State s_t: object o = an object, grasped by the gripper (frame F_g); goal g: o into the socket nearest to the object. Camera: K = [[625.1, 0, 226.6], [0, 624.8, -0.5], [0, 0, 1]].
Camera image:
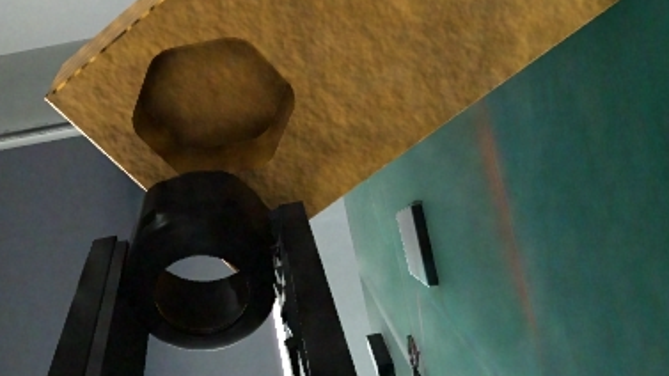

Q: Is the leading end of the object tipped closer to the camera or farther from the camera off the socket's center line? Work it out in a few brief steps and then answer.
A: Leading end at (203, 229)
20 mm back along its center line: (202, 279)
If it were straight, that would be at (202, 283)
The difference has a component of 4.4 px closer to the camera
At about 3.18 px/mm, that's 4.4 / 3.18 = 1.4 mm
Its back end leans asin(1.4 / 20) = 4° that way, so its leading end points farther from the camera
Final answer: farther

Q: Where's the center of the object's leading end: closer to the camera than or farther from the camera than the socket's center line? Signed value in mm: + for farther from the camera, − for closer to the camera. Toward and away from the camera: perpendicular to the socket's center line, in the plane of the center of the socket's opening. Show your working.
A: Leading end at (203, 229), socket at (213, 111)
Gap along the axis ≈ 10.6 mm
Pushed straight in, it lands at (204, 205)
Its miss has a component of 94.6 px farther from the camera
Scale that way ≈ 2.98 px/mm
Offset = 94.6 / 2.98 = 31.7 mm
Final answer: 31.7
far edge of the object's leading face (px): (202, 287)
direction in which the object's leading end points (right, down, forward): [-0.02, -0.27, 0.96]
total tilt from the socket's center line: 4°
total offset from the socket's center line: 31.8 mm
